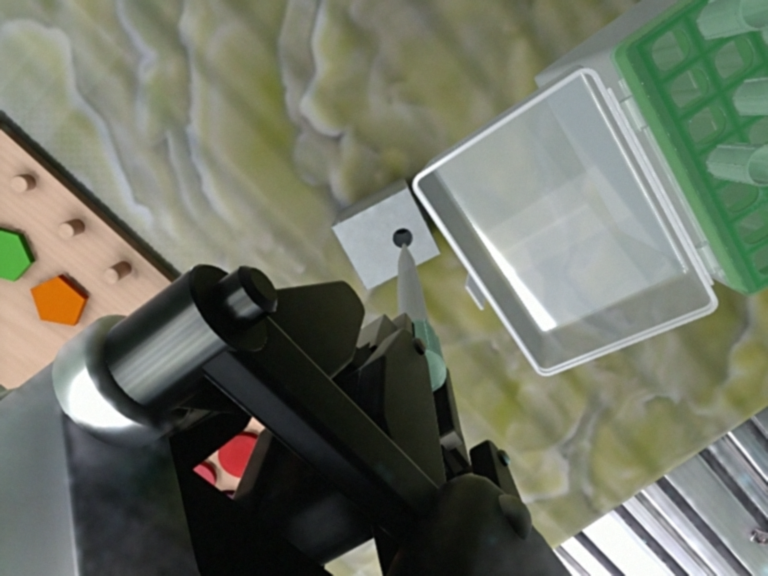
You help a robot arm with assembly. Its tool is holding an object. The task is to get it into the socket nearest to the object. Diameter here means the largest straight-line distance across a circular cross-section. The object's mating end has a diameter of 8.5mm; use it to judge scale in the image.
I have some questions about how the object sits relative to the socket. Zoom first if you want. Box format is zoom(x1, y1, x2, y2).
zoom(350, 180, 450, 280)
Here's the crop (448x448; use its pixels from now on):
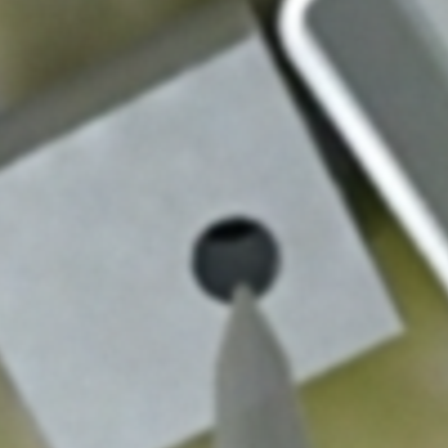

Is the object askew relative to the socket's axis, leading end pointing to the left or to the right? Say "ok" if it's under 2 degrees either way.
ok

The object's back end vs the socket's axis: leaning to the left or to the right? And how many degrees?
left, 1 degree
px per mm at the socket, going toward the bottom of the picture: 7.7
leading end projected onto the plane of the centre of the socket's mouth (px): [241, 281]

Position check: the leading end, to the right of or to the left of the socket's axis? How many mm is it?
right, 1 mm
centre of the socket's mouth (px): [236, 261]

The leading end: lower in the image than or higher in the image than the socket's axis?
lower
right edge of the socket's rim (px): [282, 260]
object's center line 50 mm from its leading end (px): [256, 406]
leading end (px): [243, 292]
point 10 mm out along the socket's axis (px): [239, 278]
